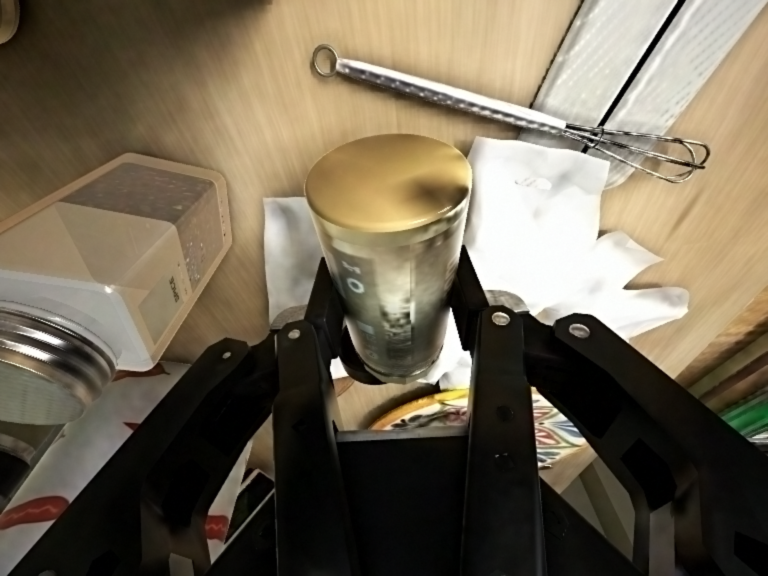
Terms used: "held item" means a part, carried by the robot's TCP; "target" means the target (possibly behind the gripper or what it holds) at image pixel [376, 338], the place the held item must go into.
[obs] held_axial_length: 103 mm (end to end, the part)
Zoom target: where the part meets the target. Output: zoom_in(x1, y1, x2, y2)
zoom_in(210, 100, 630, 520)
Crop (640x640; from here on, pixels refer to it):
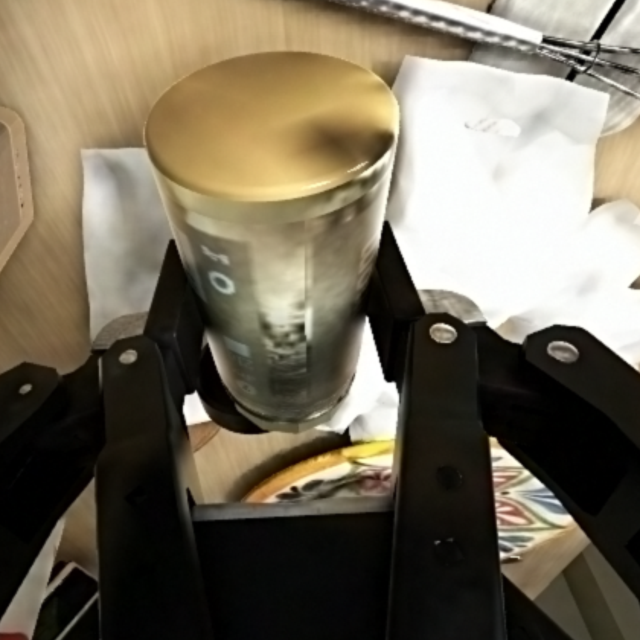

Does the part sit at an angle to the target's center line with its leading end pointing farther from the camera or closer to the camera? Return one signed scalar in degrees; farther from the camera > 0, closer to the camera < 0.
13

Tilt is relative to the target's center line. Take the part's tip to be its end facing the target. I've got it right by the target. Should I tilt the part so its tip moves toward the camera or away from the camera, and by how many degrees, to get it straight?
Tip toward the camera, 13°

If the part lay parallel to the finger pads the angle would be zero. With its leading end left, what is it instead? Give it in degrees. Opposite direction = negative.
1

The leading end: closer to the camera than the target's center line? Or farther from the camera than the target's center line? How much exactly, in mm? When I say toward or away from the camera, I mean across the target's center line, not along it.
Closer, 18.5 mm

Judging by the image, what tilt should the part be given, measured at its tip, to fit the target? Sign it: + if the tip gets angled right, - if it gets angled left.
2°

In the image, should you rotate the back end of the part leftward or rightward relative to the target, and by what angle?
Leftward, 2°

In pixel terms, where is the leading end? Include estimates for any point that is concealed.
(288, 373)

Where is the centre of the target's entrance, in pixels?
(254, 362)

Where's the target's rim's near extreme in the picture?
(262, 409)

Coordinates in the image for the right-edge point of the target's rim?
(309, 350)

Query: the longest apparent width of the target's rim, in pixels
114 px

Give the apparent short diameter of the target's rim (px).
84 px

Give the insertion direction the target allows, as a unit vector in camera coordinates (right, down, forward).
[0.15, 0.77, 0.62]

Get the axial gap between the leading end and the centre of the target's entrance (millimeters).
10.7 mm

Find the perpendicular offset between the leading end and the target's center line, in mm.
22.1 mm
